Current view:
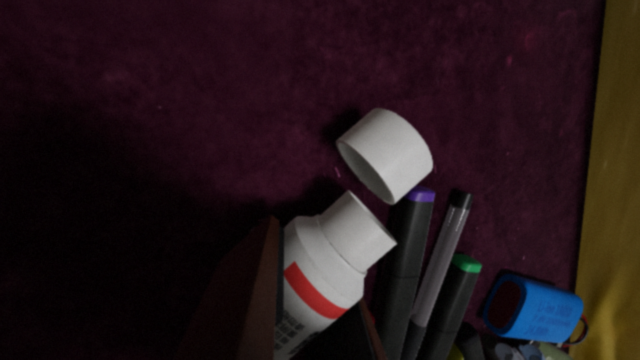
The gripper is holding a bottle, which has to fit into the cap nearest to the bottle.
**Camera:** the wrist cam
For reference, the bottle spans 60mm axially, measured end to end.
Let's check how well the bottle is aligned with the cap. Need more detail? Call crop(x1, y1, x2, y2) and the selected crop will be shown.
crop(270, 40, 550, 320)
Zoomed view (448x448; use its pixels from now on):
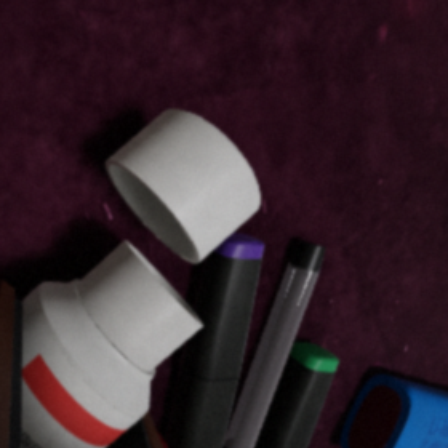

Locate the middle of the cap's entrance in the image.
[149, 212]

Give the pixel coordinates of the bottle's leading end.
[163, 281]

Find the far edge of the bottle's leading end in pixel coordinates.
[162, 276]

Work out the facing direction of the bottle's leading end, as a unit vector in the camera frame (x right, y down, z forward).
[0.73, -0.68, -0.11]

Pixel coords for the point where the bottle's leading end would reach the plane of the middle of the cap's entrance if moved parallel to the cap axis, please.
[189, 257]

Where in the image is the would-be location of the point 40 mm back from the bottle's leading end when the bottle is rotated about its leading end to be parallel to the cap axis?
[25, 403]

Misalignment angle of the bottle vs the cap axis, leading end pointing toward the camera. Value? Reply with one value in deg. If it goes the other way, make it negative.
10

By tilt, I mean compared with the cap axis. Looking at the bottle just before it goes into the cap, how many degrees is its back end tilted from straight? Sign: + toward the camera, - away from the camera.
-10°

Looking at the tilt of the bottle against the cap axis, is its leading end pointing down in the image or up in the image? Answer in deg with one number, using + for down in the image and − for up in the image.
-1
